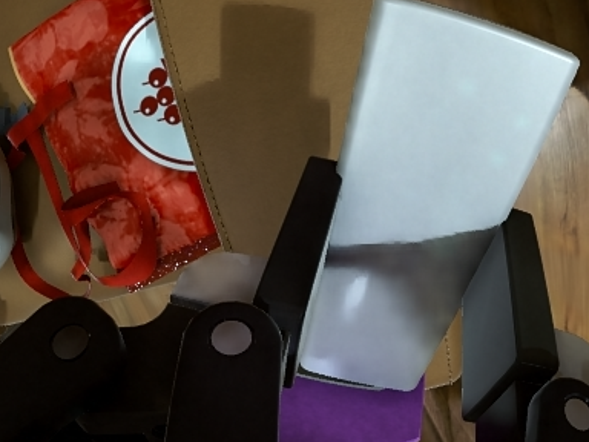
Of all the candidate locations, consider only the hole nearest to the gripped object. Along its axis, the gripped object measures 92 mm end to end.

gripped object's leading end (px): (358, 372)
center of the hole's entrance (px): (318, 357)
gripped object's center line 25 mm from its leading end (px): (379, 313)
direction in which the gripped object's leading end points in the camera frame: [-0.20, 0.64, 0.74]
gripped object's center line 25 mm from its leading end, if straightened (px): (379, 324)
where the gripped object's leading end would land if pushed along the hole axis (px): (357, 374)
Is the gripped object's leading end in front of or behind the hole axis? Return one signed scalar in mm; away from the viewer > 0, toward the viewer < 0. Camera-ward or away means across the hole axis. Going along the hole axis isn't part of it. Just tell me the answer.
-1.1
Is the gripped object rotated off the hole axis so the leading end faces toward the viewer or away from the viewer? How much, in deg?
7° toward
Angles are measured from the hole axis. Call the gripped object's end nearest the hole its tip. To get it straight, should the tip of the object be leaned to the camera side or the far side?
Lean it 7° to the far side.
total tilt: 7°
